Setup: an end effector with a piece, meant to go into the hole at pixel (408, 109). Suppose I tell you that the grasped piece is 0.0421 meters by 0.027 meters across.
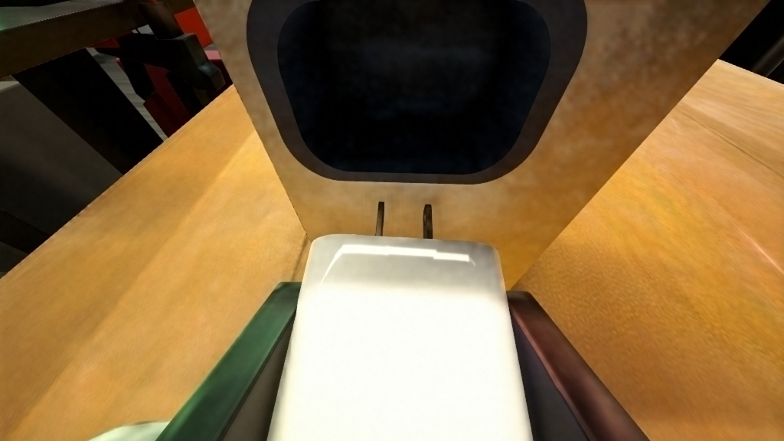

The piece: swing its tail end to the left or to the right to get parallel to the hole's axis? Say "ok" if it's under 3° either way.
ok
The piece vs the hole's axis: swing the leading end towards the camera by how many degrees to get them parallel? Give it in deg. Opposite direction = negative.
-10
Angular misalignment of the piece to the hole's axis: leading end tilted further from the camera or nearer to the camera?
Nearer
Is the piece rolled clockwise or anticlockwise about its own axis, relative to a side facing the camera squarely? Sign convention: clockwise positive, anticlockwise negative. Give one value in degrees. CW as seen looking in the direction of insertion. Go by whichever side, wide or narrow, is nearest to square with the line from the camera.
+3
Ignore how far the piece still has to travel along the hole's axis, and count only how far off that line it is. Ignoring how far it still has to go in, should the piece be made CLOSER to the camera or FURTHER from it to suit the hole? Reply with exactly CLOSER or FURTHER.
CLOSER
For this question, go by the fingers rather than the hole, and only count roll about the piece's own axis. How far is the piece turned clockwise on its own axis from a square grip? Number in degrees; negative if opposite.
+1
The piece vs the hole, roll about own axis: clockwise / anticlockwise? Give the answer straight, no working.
Clockwise
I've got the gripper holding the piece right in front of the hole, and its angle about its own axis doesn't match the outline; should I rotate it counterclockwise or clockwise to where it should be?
Rotate it 3° counterclockwise.
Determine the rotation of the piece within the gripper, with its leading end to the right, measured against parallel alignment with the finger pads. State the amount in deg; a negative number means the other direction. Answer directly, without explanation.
+1
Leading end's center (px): (404, 206)
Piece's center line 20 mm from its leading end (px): (402, 276)
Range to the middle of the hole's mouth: 5.1 cm
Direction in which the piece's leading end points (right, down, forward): [0.05, -0.87, 0.49]
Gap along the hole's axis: 1.1 mm
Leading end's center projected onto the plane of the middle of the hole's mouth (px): (404, 203)
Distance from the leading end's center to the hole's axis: 26.6 mm
